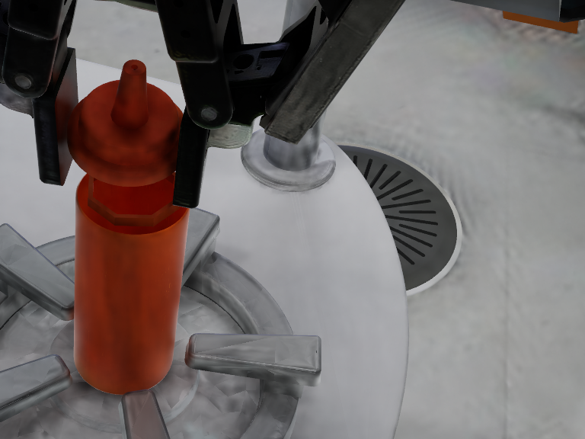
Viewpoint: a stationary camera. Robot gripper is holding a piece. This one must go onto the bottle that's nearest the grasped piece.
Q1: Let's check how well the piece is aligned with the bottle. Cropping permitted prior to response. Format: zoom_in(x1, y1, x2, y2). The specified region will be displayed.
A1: zoom_in(0, 30, 270, 300)
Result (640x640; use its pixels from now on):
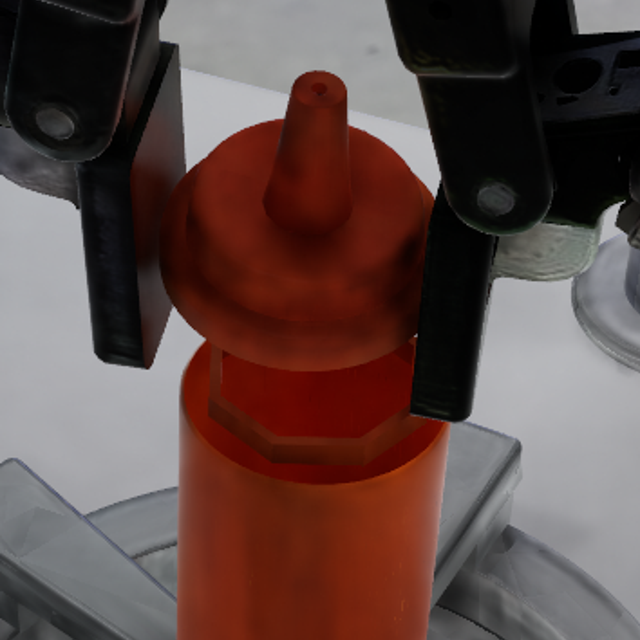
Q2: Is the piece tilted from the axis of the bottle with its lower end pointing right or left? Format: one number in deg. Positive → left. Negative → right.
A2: 0
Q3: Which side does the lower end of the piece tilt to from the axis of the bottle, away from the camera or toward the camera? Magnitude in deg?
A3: Away, 9 deg
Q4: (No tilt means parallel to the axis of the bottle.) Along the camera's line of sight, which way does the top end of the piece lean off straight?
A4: Toward the camera
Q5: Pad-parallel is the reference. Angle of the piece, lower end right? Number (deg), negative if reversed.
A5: -1
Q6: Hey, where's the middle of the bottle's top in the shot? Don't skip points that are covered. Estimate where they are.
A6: (318, 369)
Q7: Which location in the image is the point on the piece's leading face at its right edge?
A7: (447, 269)
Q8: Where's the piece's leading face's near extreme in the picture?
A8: (300, 375)
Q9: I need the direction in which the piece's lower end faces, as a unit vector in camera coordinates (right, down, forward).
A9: [-0.14, 0.58, 0.80]
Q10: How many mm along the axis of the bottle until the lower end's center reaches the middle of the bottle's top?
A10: 18.1 mm
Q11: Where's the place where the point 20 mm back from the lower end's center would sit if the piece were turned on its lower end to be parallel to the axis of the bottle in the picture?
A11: (308, 135)
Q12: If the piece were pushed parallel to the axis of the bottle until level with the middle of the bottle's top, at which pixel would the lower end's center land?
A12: (301, 368)
